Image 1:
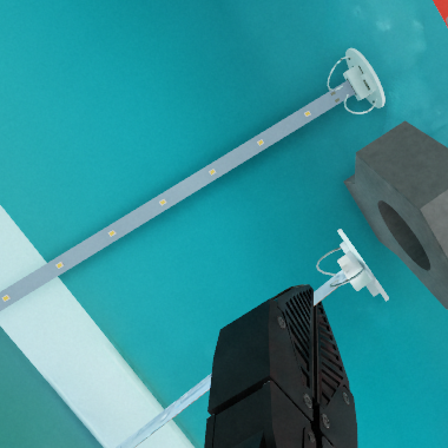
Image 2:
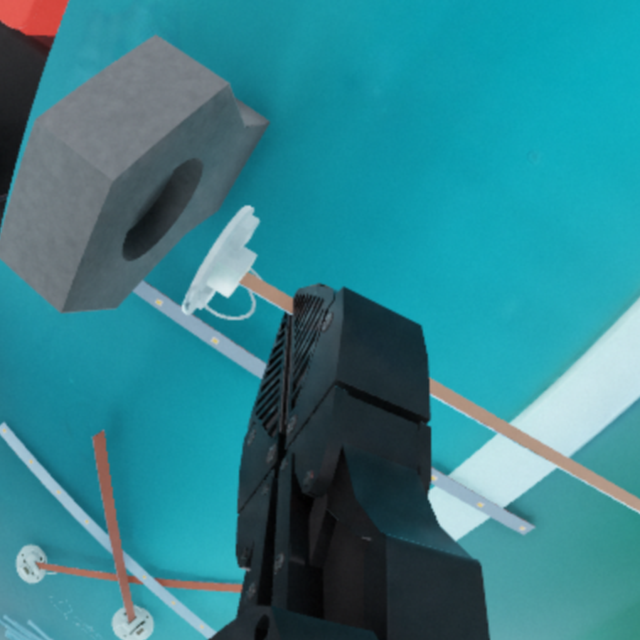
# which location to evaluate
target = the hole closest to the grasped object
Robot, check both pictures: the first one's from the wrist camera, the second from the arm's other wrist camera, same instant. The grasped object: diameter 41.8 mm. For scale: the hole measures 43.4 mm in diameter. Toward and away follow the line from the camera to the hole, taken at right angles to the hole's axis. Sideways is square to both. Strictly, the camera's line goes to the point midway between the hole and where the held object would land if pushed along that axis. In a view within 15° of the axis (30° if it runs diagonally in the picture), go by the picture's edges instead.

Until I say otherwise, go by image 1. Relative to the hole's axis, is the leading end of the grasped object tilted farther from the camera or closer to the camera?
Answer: closer
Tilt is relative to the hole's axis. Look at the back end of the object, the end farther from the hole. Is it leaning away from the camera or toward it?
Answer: Away
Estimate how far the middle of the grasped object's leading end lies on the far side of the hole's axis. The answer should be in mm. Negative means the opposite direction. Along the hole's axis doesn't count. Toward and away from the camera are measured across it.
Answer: -2.9
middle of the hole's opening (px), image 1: (402, 235)
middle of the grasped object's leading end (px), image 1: (364, 262)
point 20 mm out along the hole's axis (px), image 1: (371, 257)
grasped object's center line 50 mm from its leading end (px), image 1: (282, 321)
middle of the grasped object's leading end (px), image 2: (215, 258)
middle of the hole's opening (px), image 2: (163, 210)
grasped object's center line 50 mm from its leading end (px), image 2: (342, 336)
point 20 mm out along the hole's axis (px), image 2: (208, 244)
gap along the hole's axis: 25.1 mm
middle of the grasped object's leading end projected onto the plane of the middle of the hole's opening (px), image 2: (158, 215)
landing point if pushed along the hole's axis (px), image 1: (403, 234)
